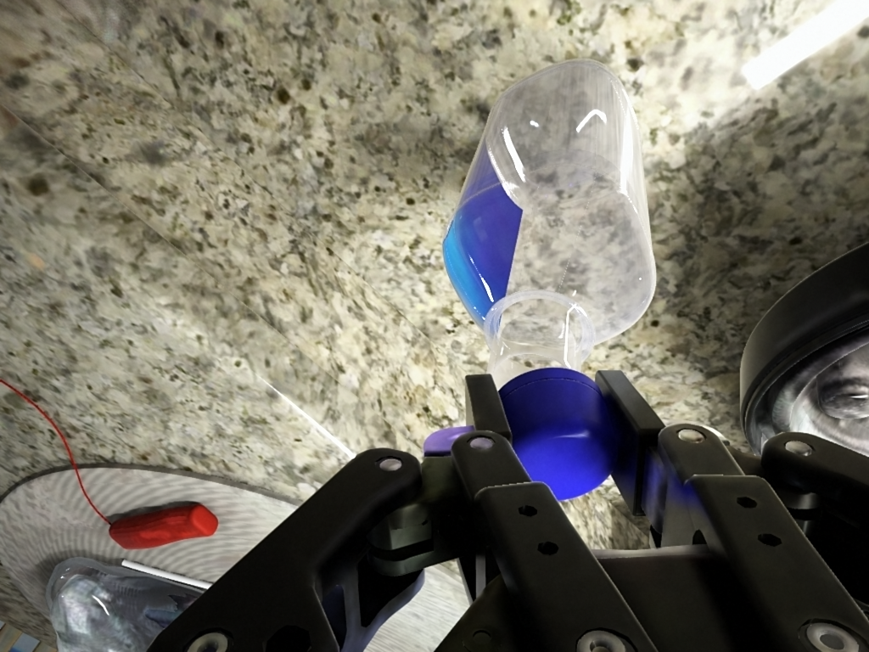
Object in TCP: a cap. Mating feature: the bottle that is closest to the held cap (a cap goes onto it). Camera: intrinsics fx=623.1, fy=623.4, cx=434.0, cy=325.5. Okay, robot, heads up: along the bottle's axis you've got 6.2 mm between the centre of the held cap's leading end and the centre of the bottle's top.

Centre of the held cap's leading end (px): (545, 409)
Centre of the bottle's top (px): (532, 384)
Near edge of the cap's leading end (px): (550, 366)
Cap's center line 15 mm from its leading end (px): (556, 453)
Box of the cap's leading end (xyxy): [489, 366, 603, 447]
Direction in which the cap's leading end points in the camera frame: [-0.03, -0.61, 0.79]
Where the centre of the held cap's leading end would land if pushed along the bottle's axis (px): (547, 392)
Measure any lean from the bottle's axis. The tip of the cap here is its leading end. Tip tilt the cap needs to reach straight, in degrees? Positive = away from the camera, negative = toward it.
-2°
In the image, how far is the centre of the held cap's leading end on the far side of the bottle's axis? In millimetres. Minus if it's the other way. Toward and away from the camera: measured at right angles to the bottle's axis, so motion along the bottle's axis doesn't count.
2.4
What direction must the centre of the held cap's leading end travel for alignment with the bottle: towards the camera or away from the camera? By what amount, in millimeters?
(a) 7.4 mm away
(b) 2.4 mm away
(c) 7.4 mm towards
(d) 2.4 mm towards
d
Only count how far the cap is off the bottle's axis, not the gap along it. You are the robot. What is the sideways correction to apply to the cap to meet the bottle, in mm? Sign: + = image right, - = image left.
-4.3 mm
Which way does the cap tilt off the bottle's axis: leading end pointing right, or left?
Left
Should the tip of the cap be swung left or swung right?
It should be swung right.
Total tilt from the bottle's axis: 14 deg
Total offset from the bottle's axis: 4.9 mm
